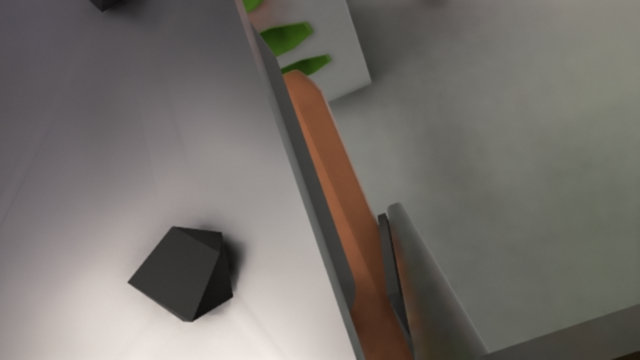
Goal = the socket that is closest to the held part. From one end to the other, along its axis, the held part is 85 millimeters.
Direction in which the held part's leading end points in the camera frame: [-0.39, -0.89, -0.23]
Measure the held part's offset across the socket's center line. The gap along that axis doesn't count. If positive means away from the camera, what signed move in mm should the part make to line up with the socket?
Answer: -4 mm
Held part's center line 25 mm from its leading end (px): x=318, y=181
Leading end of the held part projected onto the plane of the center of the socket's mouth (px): x=263, y=52
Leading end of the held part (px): x=274, y=78
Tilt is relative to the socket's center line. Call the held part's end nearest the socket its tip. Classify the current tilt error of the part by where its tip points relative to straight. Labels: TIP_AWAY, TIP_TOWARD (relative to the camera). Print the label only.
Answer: TIP_TOWARD
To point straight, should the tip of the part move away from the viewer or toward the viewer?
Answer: away
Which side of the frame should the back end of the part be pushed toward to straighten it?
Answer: Left
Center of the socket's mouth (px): x=263, y=47
